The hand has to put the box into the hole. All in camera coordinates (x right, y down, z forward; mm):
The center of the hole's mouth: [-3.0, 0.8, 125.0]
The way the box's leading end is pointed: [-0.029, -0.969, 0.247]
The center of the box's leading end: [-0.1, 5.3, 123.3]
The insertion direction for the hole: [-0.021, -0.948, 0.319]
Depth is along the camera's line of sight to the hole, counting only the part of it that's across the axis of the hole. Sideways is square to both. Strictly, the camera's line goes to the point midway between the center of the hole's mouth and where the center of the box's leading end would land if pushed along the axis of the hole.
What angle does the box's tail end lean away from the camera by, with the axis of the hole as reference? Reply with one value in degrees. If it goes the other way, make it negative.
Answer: 4
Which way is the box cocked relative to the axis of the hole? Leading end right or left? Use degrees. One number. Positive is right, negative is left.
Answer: 0
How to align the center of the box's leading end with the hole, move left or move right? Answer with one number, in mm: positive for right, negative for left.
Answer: -2.7
